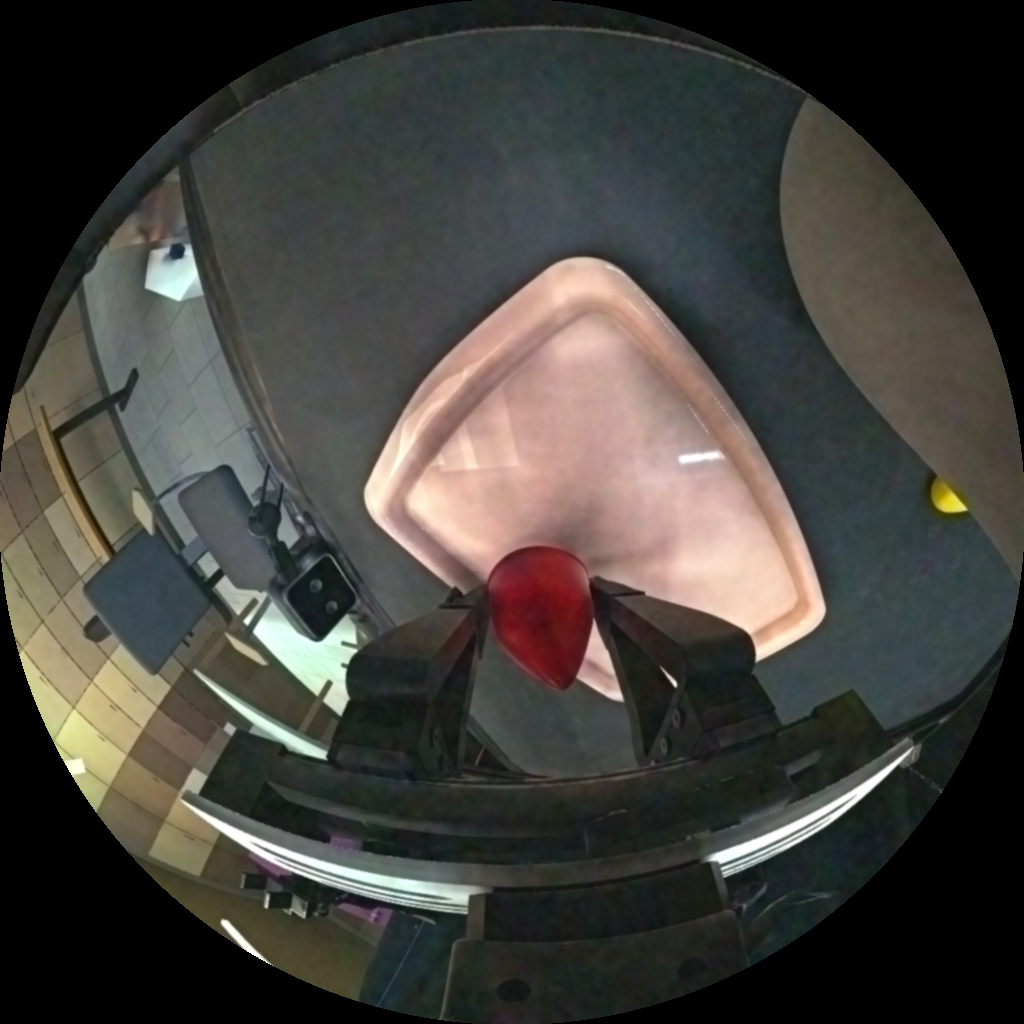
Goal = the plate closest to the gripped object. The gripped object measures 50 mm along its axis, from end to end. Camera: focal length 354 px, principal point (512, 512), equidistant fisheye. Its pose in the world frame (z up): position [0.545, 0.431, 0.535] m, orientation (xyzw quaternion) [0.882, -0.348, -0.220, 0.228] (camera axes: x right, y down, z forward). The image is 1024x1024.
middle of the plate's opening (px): (622, 579)
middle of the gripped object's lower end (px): (539, 583)
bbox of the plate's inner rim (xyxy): [365, 262, 819, 703]
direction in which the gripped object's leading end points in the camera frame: [-0.02, -0.55, 0.83]
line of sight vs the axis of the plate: 45°
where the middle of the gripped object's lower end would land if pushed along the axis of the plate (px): (544, 564)
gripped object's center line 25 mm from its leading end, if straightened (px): (527, 631)
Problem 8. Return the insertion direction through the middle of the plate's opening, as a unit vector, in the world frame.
[0.00, 0.00, -1.00]
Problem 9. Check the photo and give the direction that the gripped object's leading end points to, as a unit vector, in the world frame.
[-0.18, 0.17, -0.97]
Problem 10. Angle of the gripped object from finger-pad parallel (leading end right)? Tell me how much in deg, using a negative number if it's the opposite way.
-1
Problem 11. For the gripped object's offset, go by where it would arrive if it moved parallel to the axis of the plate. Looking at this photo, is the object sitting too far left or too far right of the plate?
It's sitting too far left.
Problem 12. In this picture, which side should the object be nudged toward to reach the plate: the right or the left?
It should be nudged toward the right.
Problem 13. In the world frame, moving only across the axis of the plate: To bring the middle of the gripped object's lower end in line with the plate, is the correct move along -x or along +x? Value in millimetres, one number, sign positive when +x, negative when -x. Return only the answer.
+21.9
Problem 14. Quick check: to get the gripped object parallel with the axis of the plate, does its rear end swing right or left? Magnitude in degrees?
14° left
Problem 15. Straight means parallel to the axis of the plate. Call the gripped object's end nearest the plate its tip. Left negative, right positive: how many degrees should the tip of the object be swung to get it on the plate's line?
14°
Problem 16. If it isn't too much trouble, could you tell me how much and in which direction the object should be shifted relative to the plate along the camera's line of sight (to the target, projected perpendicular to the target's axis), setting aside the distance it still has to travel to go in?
4.4 mm away from the camera
